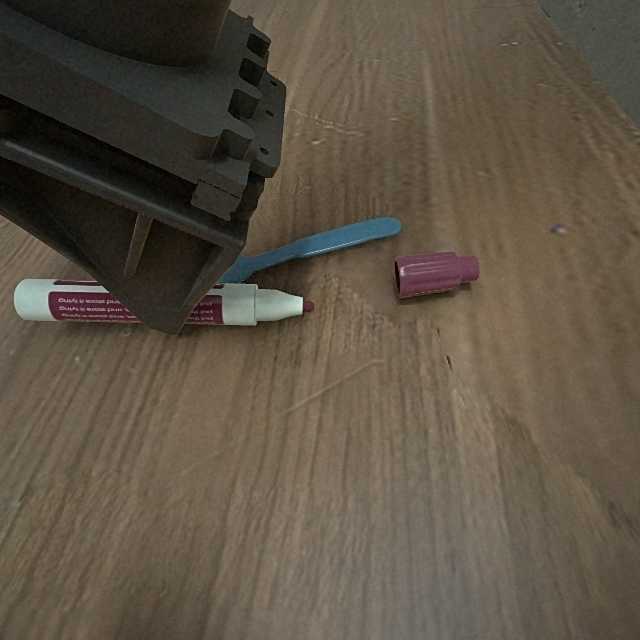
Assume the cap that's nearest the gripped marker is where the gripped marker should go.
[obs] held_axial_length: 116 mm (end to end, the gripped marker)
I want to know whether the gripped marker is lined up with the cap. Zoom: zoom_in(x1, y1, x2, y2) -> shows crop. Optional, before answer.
zoom_in(210, 200, 430, 420)
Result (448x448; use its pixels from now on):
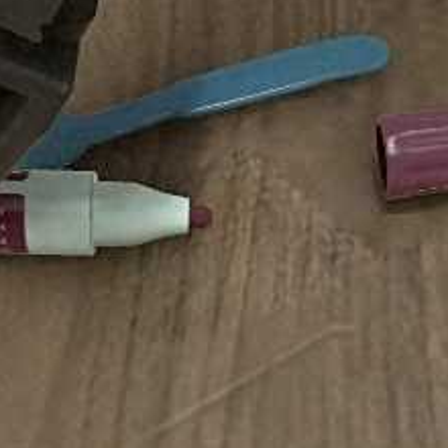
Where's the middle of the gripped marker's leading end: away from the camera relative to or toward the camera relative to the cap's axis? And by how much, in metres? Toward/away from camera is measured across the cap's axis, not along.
Can't tell exactly from this view: probably between 0.003 m toward and 0.012 m away. I'd look again from closer, or from another side.
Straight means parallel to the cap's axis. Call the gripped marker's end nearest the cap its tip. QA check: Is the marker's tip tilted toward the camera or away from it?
The tip is tilted 9° away from the camera.
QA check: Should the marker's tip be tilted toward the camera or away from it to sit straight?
The tip should be tilted 9° toward the camera.
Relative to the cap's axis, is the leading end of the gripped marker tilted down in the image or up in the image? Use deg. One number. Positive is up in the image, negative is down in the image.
-8
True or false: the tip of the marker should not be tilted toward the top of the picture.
False
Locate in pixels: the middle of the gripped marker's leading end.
(211, 216)
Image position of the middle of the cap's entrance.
(382, 158)
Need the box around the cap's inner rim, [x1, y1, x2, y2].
[376, 122, 387, 193]
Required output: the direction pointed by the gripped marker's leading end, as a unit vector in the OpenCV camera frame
[1.00, 0.02, 0.07]
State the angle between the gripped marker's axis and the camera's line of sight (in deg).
87
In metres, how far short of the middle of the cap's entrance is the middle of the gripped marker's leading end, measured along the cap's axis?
0.036 m
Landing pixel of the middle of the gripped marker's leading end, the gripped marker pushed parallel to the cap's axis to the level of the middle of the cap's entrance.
(384, 195)
